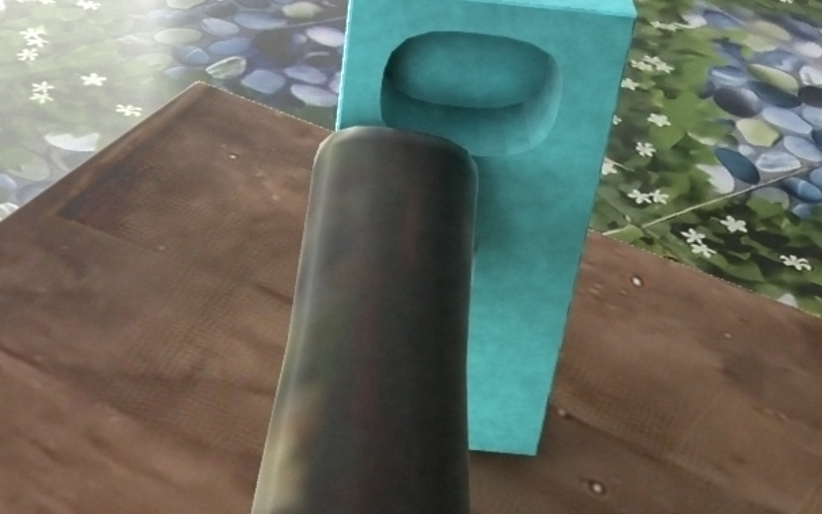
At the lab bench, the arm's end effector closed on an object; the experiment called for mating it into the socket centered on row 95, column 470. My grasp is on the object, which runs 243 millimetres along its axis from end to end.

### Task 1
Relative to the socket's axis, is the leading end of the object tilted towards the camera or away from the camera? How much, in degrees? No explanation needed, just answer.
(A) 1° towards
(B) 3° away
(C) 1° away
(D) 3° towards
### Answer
B
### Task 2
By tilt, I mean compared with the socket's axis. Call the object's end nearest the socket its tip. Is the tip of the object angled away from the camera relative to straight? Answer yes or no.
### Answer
yes
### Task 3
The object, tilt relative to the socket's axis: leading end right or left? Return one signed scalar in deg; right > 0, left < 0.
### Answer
+3
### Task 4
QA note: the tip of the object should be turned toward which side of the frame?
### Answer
Left
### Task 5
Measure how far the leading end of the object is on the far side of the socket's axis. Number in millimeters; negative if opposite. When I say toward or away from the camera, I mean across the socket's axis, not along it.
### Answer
+14.4
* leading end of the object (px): (394, 178)
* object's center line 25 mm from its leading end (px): (386, 257)
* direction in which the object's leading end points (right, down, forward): [0.08, -0.43, 0.90]
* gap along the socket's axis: 2.8 mm
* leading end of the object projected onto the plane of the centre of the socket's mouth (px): (394, 169)
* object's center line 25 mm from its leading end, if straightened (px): (394, 264)
